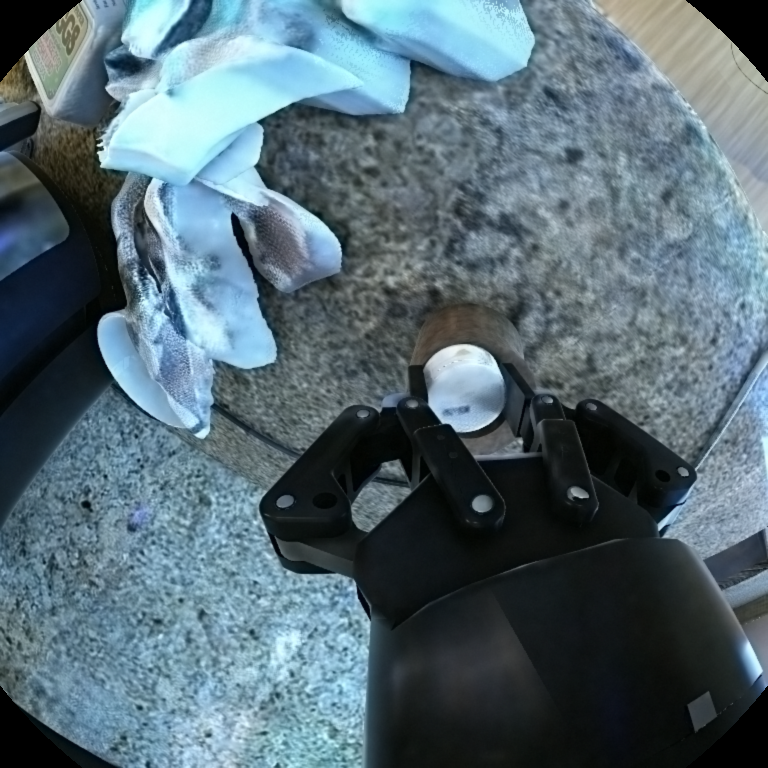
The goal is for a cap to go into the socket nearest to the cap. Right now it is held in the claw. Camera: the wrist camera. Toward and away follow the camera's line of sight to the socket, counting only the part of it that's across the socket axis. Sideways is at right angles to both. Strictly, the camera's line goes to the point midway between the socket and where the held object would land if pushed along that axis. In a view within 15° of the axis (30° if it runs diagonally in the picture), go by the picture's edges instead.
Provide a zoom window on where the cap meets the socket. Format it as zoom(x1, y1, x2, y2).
zoom(360, 270, 570, 480)
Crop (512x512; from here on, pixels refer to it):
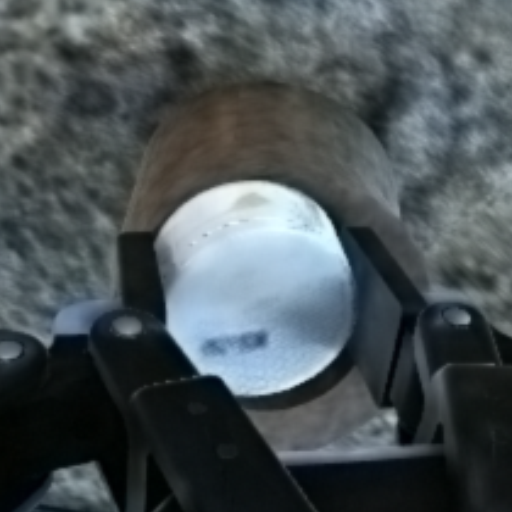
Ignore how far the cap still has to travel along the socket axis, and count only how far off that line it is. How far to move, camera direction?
19.5 mm away from the camera.
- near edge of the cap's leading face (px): (219, 184)
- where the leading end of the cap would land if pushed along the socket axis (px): (243, 261)
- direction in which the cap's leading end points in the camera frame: [0.03, -0.55, 0.84]
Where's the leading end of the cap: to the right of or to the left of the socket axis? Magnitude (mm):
2.5 mm left
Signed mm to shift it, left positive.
-2.5 mm
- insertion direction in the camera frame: [0.08, -0.46, 0.88]
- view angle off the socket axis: 33 deg
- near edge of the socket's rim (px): (251, 249)
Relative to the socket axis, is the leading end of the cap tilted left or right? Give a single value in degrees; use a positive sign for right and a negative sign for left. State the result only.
0
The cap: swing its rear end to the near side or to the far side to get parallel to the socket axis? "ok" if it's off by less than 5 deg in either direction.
near side
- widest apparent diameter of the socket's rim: 192 px
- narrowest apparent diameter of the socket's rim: 163 px
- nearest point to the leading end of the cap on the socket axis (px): (277, 338)
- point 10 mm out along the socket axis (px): (282, 357)
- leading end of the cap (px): (244, 267)
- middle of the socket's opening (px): (275, 332)
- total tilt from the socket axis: 6 deg
